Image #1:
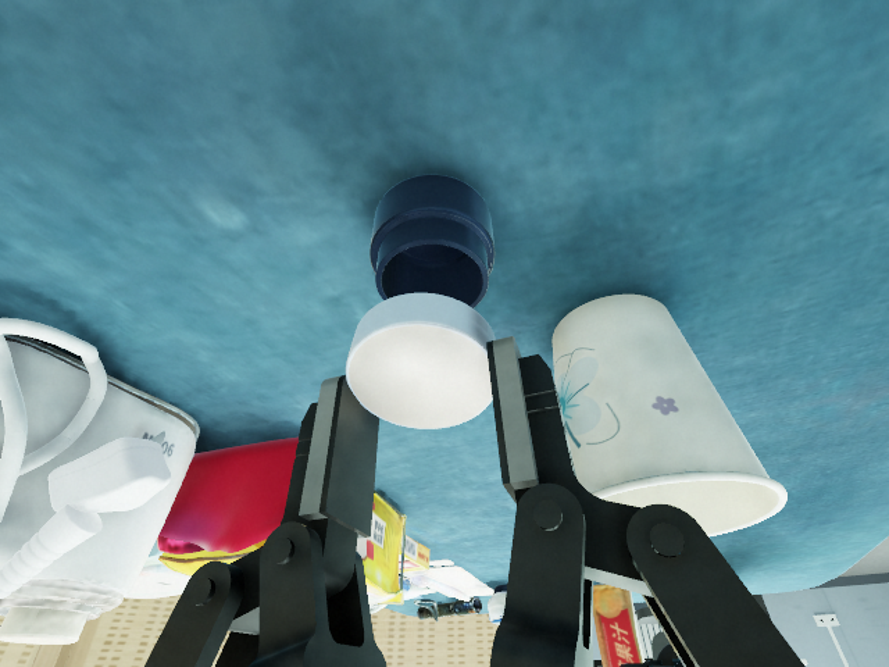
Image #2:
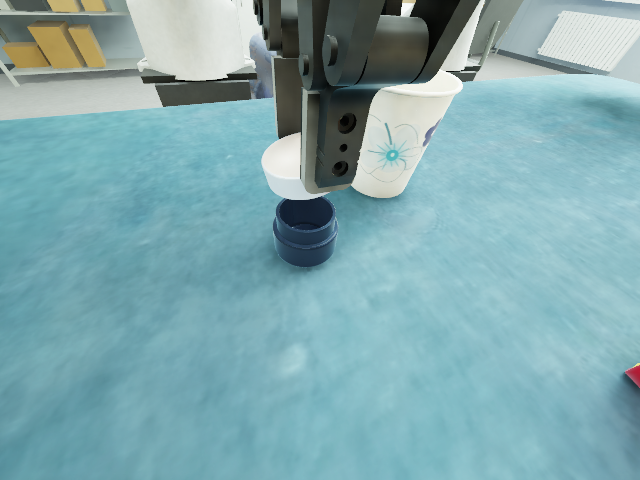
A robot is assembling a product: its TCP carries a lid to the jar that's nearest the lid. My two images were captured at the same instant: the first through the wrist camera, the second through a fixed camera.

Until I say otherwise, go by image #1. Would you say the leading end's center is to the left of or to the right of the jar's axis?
left

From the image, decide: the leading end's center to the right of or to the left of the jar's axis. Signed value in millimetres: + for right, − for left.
-1.7

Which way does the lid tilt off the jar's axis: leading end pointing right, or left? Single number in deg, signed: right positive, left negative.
3.1

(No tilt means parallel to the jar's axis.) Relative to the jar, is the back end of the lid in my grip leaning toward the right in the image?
No

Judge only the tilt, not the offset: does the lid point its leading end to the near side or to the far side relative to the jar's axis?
far side

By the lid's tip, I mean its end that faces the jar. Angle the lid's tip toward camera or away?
toward

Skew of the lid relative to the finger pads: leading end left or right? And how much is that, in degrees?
right, 0.1°

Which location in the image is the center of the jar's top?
(432, 284)

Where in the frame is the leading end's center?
(425, 350)

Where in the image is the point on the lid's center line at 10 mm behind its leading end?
(422, 376)

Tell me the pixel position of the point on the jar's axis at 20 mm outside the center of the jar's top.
(431, 332)

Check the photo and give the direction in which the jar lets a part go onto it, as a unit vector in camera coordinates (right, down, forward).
[-0.01, -0.78, 0.63]

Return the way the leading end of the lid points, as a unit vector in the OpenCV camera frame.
[0.04, -0.65, 0.76]

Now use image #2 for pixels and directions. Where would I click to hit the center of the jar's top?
(306, 210)

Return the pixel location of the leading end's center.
(306, 173)

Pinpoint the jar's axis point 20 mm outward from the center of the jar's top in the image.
(306, 182)

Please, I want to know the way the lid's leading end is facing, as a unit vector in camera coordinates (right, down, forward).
[0.12, 0.62, 0.77]

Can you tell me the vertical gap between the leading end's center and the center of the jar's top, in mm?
26.6 mm

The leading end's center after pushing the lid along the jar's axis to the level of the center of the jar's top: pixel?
(305, 212)

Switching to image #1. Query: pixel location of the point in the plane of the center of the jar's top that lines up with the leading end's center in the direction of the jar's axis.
(426, 283)

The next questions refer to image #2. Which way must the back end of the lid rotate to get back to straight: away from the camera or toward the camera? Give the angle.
Away from the camera, 2.7°

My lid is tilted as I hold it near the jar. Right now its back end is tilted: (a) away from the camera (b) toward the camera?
b

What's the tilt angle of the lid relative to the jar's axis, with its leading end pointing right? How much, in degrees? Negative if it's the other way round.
10.5

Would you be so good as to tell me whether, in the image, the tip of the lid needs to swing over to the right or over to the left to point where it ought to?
It needs to swing 10.5° over to the left.
